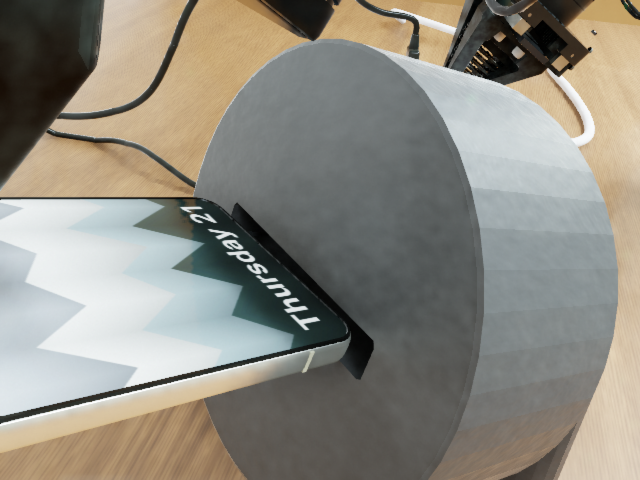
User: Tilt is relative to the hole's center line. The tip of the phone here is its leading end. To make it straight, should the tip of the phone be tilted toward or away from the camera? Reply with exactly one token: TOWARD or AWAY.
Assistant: TOWARD
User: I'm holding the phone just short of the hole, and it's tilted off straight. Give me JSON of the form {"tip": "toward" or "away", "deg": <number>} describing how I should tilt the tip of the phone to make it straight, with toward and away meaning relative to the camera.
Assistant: {"tip": "toward", "deg": 7}
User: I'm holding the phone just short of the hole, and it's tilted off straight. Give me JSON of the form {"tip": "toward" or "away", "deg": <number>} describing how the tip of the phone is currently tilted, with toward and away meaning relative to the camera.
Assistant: {"tip": "away", "deg": 7}
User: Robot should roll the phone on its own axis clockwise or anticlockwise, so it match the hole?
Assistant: anticlockwise
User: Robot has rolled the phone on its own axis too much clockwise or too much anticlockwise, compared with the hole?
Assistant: clockwise
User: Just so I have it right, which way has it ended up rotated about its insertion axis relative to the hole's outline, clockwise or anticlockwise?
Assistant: Clockwise
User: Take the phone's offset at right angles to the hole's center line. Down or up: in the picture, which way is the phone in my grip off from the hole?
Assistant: up
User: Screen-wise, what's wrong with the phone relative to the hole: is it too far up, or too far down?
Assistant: It's too far up on the screen.
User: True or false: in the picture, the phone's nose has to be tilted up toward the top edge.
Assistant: False
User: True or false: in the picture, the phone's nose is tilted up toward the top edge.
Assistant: True
